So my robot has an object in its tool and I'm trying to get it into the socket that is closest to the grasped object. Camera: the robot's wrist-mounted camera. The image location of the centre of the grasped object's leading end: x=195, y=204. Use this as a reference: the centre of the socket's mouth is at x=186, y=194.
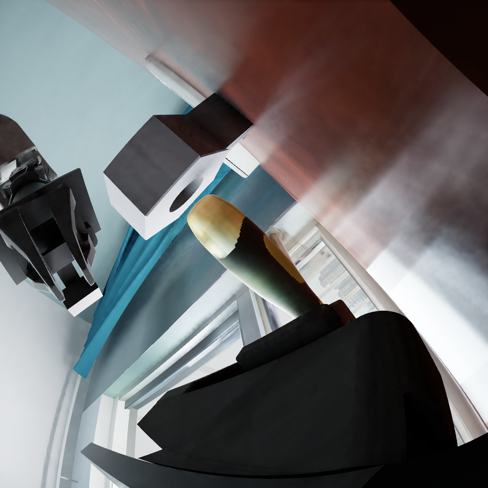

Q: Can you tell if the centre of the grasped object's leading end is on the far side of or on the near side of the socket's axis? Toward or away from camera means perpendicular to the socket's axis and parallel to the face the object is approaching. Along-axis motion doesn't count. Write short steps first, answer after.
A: Leading end at x=195, y=204, socket at x=186, y=194
Gap along the axis ≈ 6.3 mm
Pushed straight in, it lands at x=184, y=193
Its miss has a component of 2.0 px to the near side
Scale that way ≈ 0.55 px/mm
Offset = 2.0 / 0.55 = 3.6 mm
So: Near side
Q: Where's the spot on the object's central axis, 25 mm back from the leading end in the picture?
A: x=241, y=247
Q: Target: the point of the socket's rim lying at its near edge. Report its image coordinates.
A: x=182, y=190
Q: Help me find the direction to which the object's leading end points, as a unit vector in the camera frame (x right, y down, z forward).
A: [-0.73, -0.68, -0.10]
